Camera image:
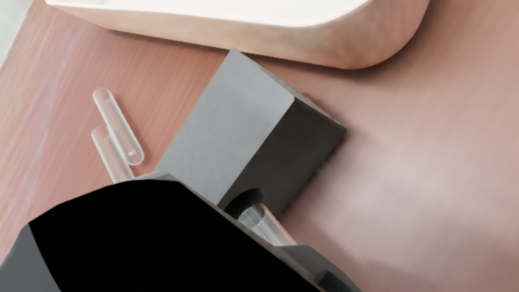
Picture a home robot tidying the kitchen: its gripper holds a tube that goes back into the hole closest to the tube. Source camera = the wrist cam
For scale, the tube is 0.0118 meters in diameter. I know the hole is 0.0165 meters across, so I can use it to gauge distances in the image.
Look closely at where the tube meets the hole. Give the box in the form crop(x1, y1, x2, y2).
crop(180, 160, 290, 270)
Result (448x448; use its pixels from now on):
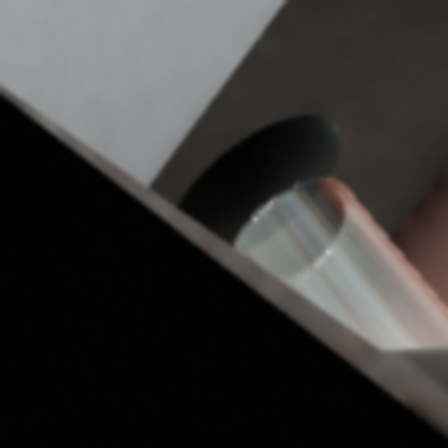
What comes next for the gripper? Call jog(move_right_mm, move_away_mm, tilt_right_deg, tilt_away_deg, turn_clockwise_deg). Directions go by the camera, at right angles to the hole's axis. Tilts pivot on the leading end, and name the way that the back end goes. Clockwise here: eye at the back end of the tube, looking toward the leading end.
jog(-0.2, -5.5, 0, 9, 0)
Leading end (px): (291, 232)
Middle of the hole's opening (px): (257, 191)
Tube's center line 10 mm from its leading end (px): (356, 318)
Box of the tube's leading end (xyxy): [229, 177, 350, 286]
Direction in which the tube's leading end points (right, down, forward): [-0.53, -0.51, 0.67]
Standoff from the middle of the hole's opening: 2.2 mm
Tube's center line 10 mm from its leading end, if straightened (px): (361, 325)
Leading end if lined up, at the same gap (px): (272, 210)
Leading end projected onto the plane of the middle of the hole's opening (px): (276, 214)
